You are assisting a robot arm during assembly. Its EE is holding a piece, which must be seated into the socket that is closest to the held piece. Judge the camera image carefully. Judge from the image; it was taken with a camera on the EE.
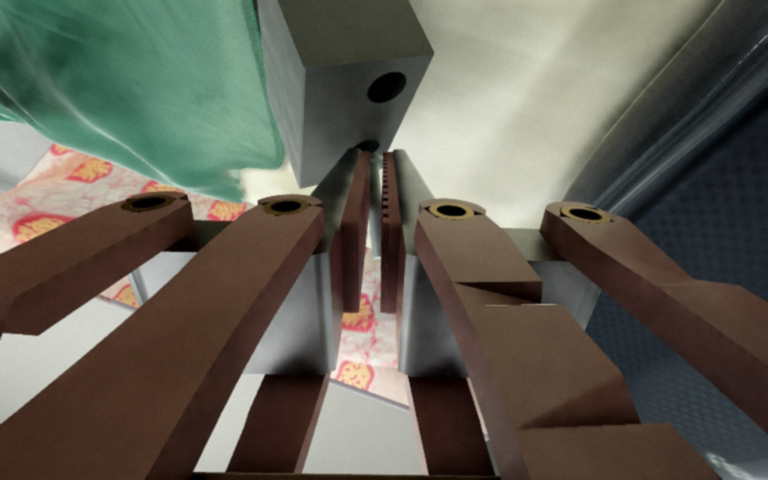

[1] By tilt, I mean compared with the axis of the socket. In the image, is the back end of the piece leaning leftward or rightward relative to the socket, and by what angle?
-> Leftward, 14.6°
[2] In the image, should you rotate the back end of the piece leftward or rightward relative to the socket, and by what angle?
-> Rightward, 14.6°
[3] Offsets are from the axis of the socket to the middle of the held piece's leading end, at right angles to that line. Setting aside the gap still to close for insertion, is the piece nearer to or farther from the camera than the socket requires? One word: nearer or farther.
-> nearer
